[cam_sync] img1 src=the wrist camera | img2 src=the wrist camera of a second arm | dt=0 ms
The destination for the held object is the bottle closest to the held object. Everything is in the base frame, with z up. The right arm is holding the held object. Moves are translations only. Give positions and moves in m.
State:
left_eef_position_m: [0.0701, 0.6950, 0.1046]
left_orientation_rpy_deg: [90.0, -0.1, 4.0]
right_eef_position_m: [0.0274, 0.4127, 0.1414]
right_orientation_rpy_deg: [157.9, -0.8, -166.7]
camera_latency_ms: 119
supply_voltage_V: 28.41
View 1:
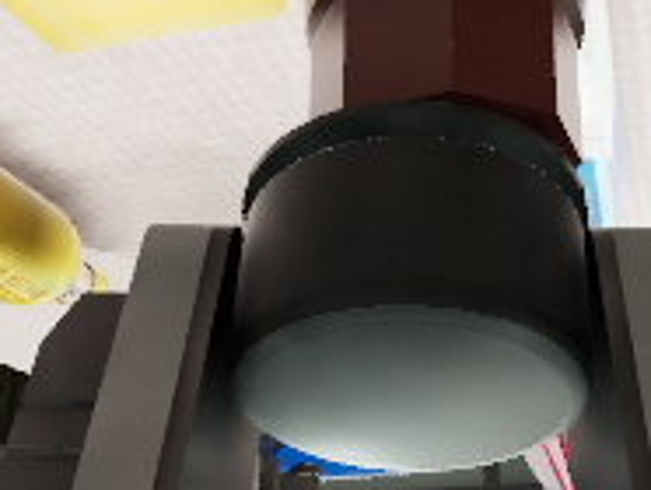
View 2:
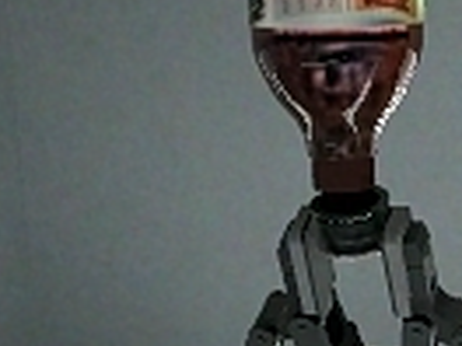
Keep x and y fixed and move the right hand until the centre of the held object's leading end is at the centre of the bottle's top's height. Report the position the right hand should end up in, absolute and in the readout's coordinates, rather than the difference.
[0.0274, 0.4127, 0.1367]

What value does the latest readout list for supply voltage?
28.41 V
